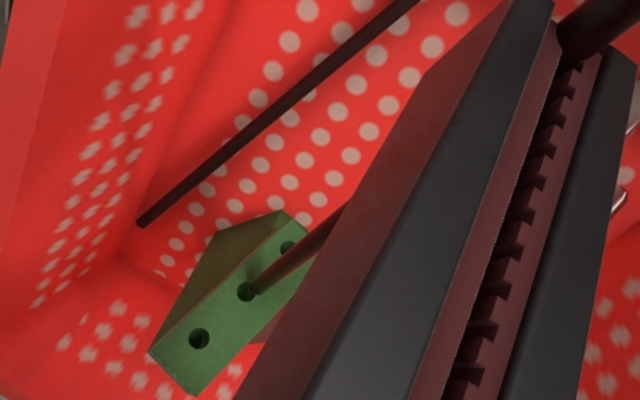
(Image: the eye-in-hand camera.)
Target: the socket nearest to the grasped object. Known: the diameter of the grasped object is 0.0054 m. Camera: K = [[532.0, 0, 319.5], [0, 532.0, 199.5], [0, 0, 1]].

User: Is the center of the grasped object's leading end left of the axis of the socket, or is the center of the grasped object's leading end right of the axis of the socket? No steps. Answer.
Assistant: right
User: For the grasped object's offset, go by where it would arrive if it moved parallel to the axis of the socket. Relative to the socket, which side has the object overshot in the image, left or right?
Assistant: Right
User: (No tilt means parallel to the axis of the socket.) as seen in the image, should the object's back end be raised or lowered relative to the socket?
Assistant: it should be lowered.
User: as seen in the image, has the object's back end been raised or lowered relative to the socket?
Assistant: it's been raised.
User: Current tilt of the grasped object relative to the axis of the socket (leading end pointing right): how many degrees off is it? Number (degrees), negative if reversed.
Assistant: -2
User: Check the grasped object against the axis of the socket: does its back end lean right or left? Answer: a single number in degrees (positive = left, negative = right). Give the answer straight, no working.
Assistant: -2
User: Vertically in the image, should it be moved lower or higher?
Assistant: Lower
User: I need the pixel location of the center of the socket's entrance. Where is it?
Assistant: [246, 291]
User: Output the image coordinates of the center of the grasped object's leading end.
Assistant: [257, 287]
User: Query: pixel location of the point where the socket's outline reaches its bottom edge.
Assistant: [246, 301]
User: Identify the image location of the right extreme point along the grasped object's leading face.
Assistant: [265, 287]
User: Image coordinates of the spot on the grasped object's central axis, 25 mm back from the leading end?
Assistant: [283, 267]
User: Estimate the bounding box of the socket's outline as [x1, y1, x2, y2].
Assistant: [236, 281, 256, 301]
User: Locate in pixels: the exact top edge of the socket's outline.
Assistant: [246, 281]
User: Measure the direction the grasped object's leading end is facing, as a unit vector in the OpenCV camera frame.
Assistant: [-0.38, 0.36, 0.85]
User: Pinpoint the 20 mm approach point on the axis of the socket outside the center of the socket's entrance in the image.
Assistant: [262, 283]
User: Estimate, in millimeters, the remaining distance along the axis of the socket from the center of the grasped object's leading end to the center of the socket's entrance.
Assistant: Can't tell exactly from nearly end-on: roughly 0 to 16 mm. A look from the side would settle it.
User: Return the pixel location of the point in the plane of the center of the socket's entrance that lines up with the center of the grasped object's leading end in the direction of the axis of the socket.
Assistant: [255, 288]
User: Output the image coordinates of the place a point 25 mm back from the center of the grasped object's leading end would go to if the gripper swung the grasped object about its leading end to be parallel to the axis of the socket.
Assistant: [279, 275]
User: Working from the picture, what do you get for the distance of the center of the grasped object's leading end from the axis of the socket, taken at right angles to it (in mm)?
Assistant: 3.1
